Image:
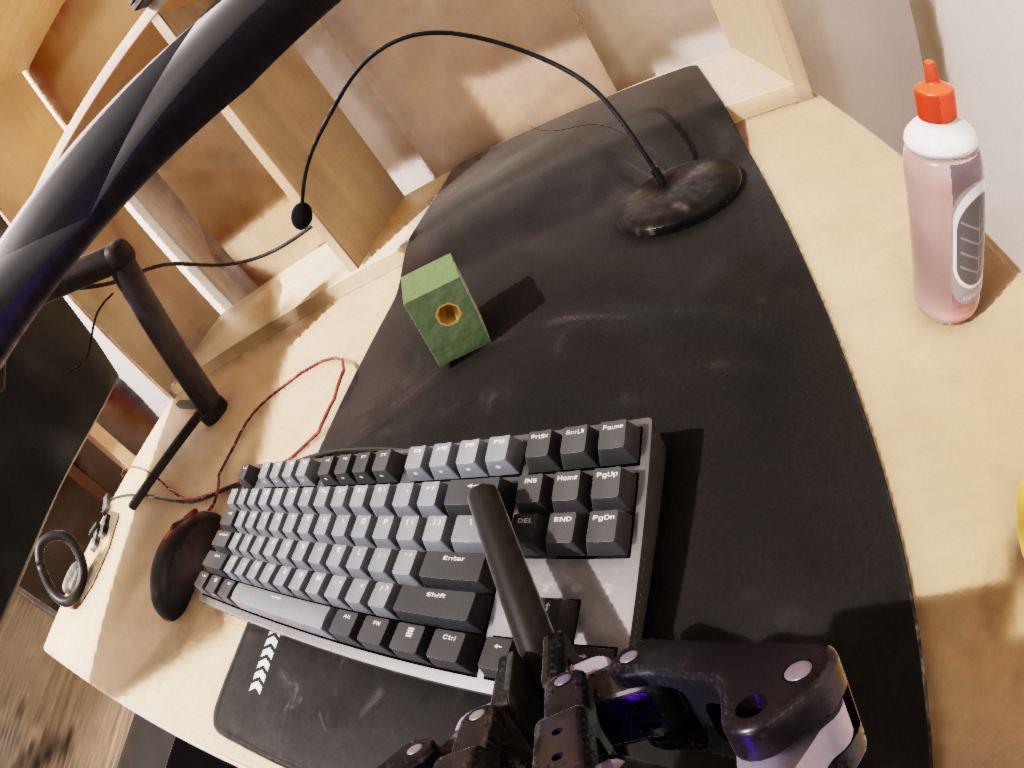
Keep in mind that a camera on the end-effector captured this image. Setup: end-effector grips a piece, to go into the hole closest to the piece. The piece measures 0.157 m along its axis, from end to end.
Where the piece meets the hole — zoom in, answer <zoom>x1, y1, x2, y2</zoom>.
<zoom>230, 150, 660, 580</zoom>
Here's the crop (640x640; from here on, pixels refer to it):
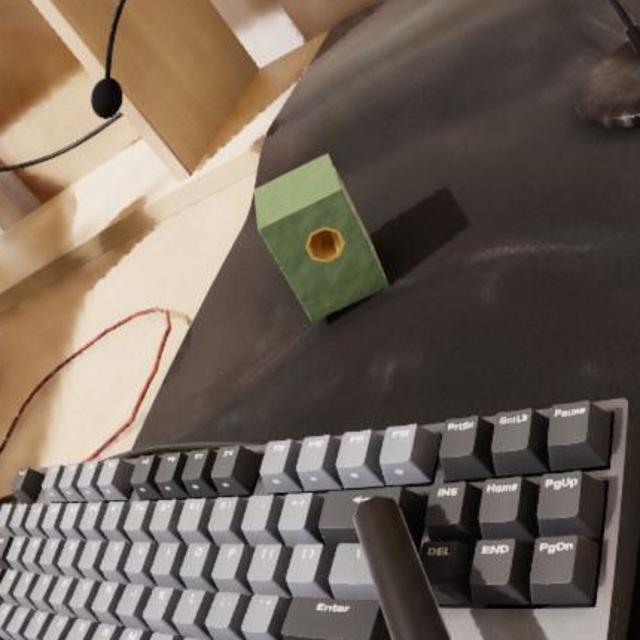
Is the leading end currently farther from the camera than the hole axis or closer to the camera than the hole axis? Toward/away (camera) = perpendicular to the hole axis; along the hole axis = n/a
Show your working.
Leading end at (375, 510), hole at (325, 244)
Gap along the axis ≈ 185.6 mm
Pushed straight in, it lands at (308, 241)
Its miss has a component of 7.0 px closer to the camera
Scale that way ≈ 1.79 px/mm
Offset = 7.0 / 1.79 = 3.9 mm
Answer: Closer
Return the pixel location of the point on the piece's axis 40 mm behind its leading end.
(411, 612)
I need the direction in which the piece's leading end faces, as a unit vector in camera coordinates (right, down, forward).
[-0.28, -0.54, 0.79]
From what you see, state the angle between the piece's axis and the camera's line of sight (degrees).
47°
